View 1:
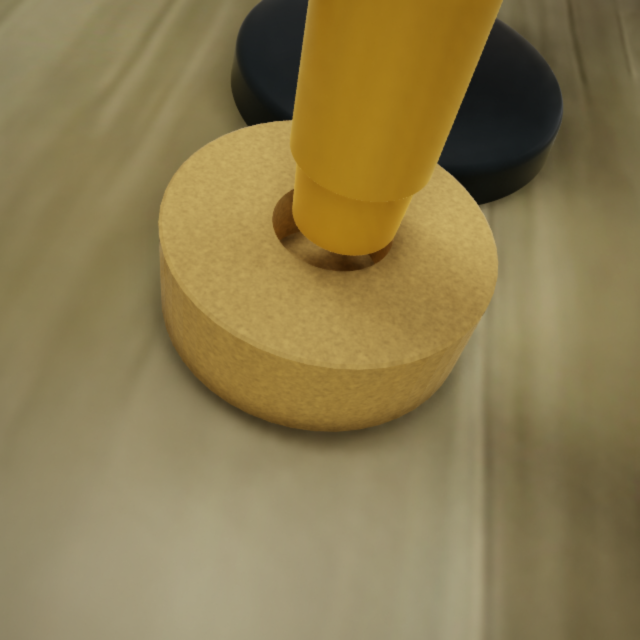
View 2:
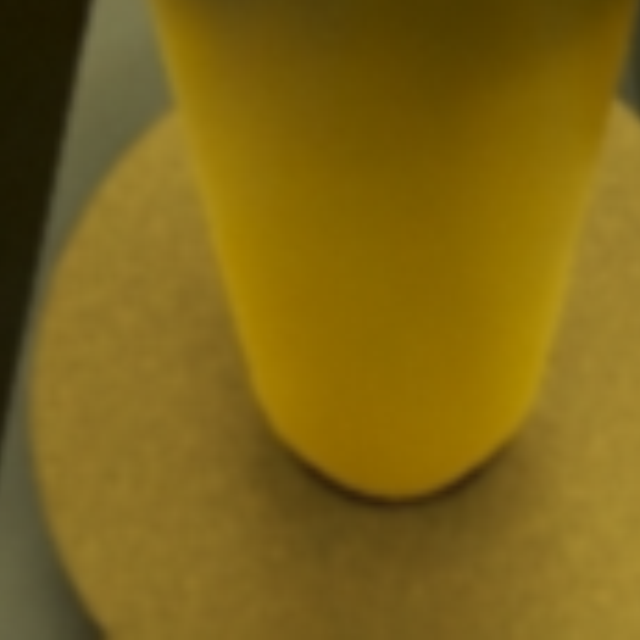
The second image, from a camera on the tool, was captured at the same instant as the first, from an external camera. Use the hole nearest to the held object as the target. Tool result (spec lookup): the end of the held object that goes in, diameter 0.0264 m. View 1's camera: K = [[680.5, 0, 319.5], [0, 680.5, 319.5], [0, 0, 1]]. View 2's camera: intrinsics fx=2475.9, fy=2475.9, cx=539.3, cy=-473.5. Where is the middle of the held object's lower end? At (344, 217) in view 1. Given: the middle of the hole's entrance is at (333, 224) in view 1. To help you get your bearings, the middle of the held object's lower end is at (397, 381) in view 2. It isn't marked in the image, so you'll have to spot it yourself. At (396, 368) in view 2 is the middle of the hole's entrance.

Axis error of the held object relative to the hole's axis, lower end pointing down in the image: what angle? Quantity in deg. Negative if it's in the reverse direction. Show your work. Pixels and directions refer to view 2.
Lower end at (397, 381)
50 mm back along its center line: (397, 242)
If it were straight, that would be at (393, 242)
The difference has a component of 0.5 px down in the image
At about 10.98 px/mm, that's 0.5 / 10.98 = 0.0 mm
Its rear end leans asin(0.0 / 50) = 0° that way
Final answer: 0

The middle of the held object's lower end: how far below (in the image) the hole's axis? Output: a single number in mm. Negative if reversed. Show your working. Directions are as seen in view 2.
Lower end at (397, 381), hole at (396, 368)
Gap along the axis ≈ 4.0 mm
Pushed straight in, it lands at (398, 390)
Its miss has a component of 22.0 px down in the image
Scale that way ≈ 9.39 px/mm
Offset = 22.0 / 9.39 = 2.3 mm
Final answer: 2.3

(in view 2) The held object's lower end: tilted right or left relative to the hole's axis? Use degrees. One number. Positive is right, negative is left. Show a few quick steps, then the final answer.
Lower end at (397, 381)
50 mm back along its center line: (397, 242)
If it were straight, that would be at (393, 242)
The difference has a component of 3.8 px right
At about 11.02 px/mm, that's 3.8 / 11.02 = 0.3 mm
Its rear end leans asin(0.3 / 50) = 0° that way
Final answer: 0
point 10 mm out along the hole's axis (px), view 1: (341, 192)
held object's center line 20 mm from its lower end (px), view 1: (363, 147)
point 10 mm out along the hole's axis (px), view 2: (396, 344)
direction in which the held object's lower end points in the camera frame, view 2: [-0.05, 0.54, 0.84]
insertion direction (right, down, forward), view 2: [-0.04, 0.54, 0.84]
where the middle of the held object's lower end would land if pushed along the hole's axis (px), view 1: (341, 230)
